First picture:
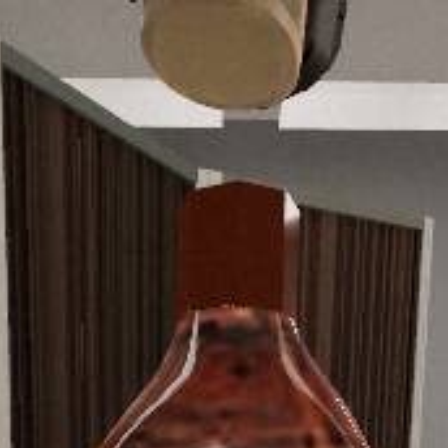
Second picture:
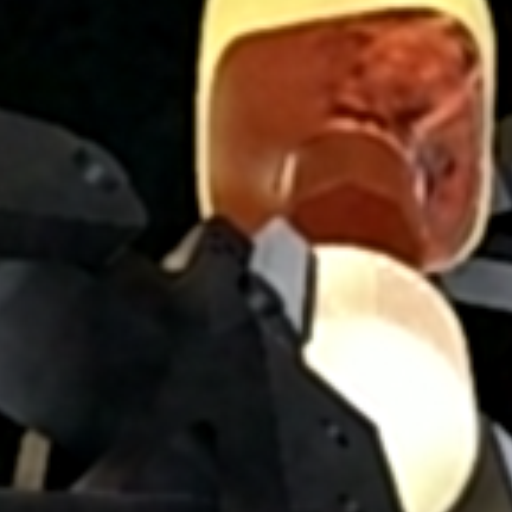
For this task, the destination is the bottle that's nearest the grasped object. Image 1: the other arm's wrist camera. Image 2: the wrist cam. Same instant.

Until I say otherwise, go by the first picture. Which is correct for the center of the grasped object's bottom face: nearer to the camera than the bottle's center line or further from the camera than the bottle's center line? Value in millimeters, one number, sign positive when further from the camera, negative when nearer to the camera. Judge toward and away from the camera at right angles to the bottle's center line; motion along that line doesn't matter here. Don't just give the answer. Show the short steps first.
The first picture: leading end at (220, 64), bottle at (238, 211)
The second picture: leading end at (347, 356), bottle at (348, 249)
Let g be the gap along the axis, d the offset away from the first picture's camera, and s the offset to the right in the first picture
s ≈ -4.0 mm
In the first picture it looks 24.4 mm out along the axis: 0.92 g - 0.4 d - 0.01 s = 24.4
In the second picture it looks -0.5 mm across the axis (right is positive): -1.0 d = -0.5
Solving: g = 26.7 mm, d = 0.5 mm
Answer: 0.5
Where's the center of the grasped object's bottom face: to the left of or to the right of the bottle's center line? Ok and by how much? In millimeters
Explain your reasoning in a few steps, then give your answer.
Leading end at (220, 64), bottle at (238, 211)
Gap along the axis ≈ 26.7 mm
Pushed straight on, it lands at (218, 211)
Its miss has a component of 20.0 px to the left
Scale that way ≈ 5.0 px/mm
Offset = 20.0 / 5.0 = 4.0 mm
Answer: Left, 4.0 mm
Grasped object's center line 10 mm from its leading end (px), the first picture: (227, 8)
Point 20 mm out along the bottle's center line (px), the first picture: (240, 101)
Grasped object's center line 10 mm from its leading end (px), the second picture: (346, 386)
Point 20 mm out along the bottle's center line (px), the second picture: (349, 306)
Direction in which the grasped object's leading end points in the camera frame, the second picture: [0.02, -0.21, 0.98]
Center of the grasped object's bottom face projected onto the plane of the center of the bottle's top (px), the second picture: (345, 273)
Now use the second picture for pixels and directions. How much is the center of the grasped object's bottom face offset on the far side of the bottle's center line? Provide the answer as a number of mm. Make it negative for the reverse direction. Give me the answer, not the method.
4.0
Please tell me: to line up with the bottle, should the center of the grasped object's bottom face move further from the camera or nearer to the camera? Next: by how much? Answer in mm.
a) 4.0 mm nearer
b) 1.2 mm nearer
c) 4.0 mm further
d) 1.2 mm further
a
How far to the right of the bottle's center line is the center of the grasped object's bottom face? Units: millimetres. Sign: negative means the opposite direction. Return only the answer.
-0.5
